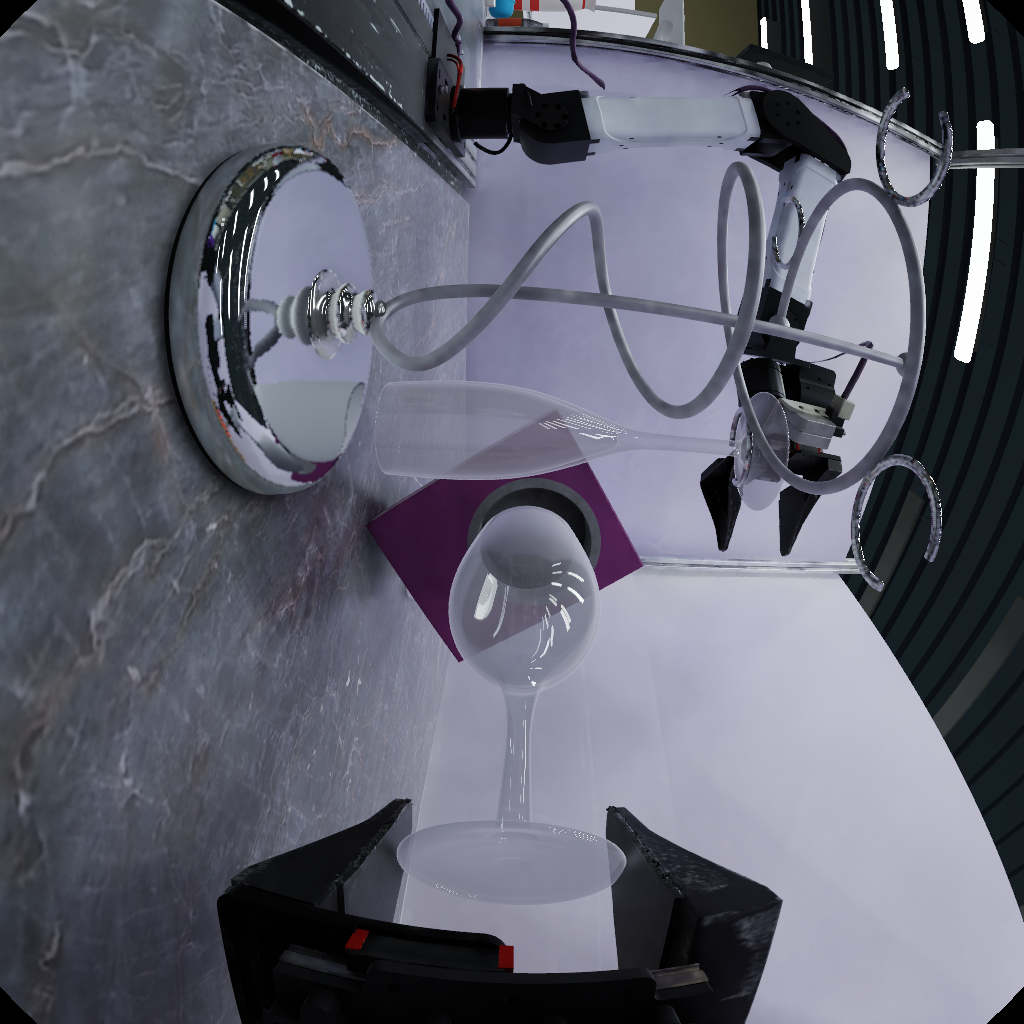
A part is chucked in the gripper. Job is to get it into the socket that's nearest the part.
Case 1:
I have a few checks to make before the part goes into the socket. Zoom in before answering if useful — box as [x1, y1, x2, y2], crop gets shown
[290, 414, 900, 1024]
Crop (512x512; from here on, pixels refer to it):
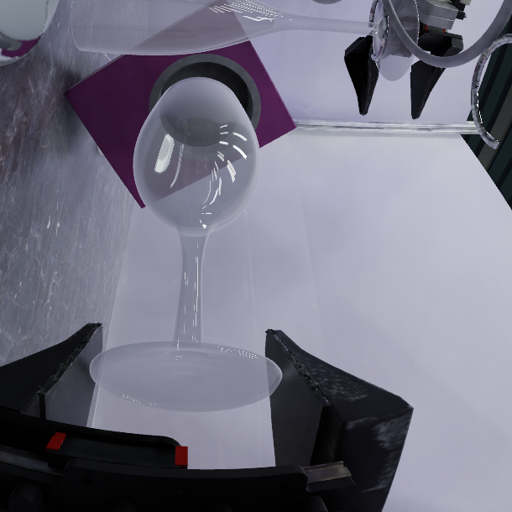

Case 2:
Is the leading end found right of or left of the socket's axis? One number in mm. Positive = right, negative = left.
-5

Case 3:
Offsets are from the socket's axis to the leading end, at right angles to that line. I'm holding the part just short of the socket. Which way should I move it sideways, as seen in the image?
Right.

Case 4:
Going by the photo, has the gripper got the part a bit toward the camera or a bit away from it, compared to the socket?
A bit toward the camera, 4 mm.

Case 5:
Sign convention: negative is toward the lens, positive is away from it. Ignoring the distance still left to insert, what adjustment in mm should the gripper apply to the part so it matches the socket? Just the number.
4

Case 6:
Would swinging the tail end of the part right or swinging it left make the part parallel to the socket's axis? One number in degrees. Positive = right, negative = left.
1.1

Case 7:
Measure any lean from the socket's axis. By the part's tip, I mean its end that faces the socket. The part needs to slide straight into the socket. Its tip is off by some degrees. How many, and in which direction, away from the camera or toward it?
14.0 degrees, toward the camera.

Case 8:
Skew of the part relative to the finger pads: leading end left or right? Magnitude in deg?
right, 1.0°
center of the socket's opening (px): (204, 109)
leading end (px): (199, 114)
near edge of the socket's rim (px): (204, 61)
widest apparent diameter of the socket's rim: 96 px
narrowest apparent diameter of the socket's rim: 92 px
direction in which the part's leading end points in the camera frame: [0.05, -0.45, 0.89]
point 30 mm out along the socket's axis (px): (205, 121)

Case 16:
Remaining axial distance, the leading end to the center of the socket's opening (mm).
Can't tell exactly at this size: probably 18 to 51 mm. A closer look would settle it.
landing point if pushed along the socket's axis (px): (199, 104)
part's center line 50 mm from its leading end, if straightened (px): (198, 138)
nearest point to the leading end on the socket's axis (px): (205, 119)
